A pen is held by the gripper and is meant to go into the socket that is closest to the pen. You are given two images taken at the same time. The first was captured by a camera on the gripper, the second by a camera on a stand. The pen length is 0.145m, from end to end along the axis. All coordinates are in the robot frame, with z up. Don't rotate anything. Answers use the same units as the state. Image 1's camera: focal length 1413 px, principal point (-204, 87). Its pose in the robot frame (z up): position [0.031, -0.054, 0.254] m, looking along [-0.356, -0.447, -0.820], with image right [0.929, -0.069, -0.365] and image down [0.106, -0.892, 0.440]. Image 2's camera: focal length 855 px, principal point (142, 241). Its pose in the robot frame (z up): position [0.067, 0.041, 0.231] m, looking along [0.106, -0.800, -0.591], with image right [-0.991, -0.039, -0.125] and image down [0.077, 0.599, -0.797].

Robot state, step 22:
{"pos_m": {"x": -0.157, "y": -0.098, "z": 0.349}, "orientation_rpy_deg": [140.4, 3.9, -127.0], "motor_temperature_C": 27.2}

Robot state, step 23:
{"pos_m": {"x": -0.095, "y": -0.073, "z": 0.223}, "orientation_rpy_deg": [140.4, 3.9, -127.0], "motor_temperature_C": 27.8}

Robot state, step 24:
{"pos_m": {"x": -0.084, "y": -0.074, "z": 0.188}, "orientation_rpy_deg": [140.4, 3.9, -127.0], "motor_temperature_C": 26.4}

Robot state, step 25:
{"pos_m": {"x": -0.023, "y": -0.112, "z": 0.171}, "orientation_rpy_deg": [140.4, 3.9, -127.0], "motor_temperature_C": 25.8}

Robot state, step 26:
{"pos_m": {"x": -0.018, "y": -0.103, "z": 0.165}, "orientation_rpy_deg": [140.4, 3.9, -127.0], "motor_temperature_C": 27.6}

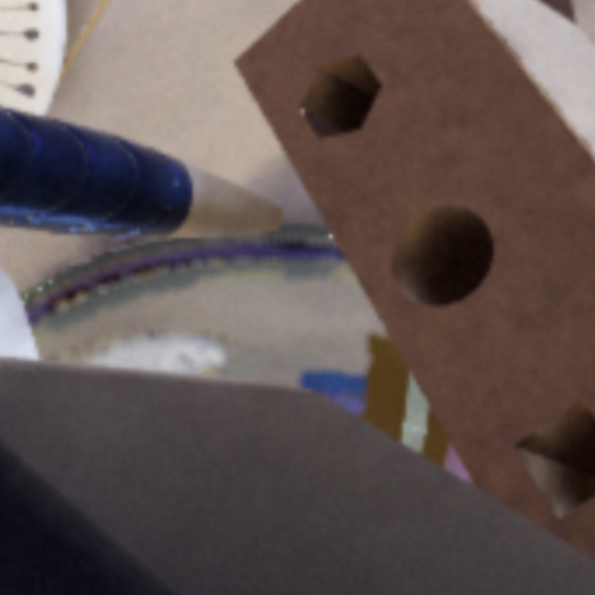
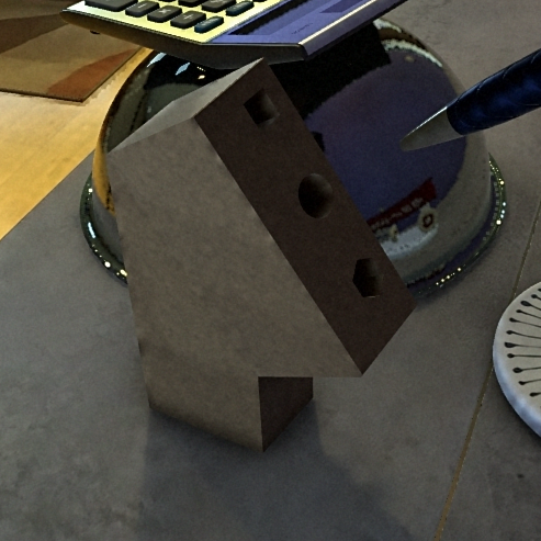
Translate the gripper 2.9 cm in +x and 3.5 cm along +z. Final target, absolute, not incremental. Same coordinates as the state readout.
{"x": 0.011, "y": -0.103, "z": 0.200}
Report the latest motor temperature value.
27.6 C
